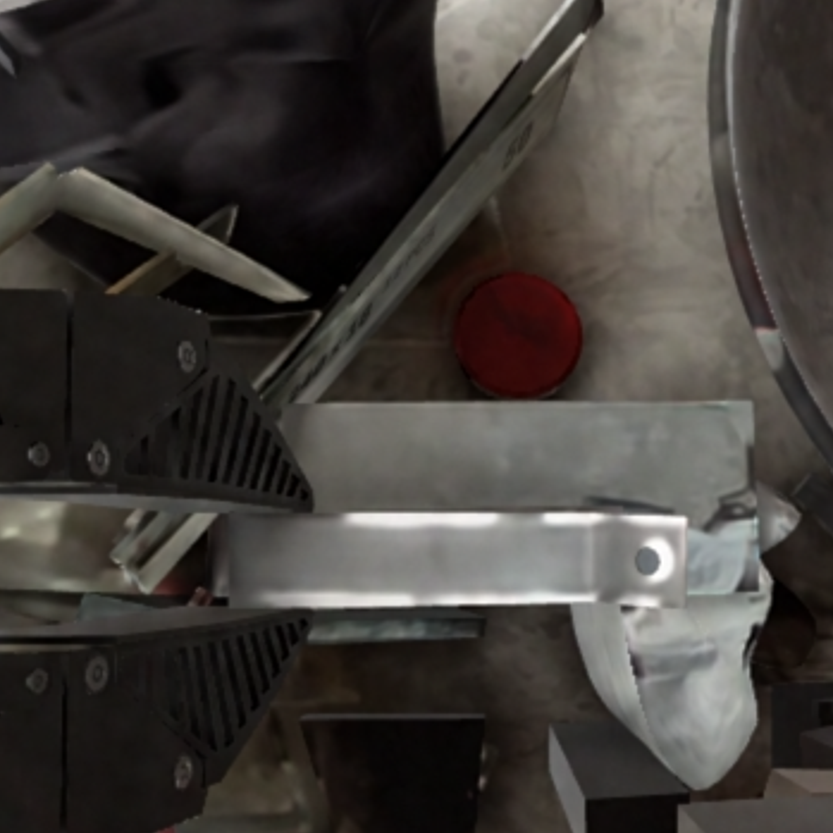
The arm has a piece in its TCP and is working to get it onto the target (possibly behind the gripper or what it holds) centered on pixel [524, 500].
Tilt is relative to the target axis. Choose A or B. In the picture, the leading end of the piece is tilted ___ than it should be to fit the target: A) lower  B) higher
B
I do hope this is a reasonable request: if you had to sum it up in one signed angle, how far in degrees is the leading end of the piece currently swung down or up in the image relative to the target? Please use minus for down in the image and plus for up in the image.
+7°
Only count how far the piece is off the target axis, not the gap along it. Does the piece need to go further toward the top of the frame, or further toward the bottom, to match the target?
Further toward the top
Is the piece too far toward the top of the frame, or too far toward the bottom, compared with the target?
Too far toward the bottom
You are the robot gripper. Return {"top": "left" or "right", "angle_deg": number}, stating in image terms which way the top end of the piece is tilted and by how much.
{"top": "right", "angle_deg": 10}
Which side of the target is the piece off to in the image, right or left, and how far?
Left, 20 mm
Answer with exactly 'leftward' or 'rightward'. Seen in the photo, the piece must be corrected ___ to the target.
rightward
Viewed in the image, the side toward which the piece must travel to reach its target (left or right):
Right
